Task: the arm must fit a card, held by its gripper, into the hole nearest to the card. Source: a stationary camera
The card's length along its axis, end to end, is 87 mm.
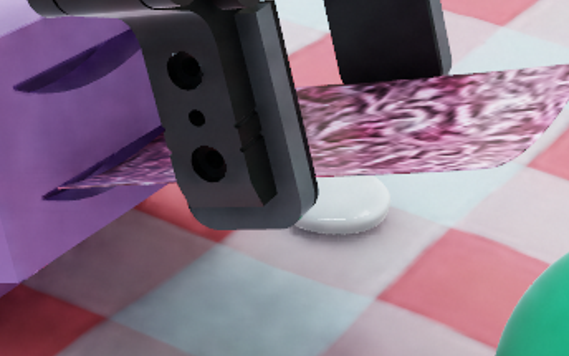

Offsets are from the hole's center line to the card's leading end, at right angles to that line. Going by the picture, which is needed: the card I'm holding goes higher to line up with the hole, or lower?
lower
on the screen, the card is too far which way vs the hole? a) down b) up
b
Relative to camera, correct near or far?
Far
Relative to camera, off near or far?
Near
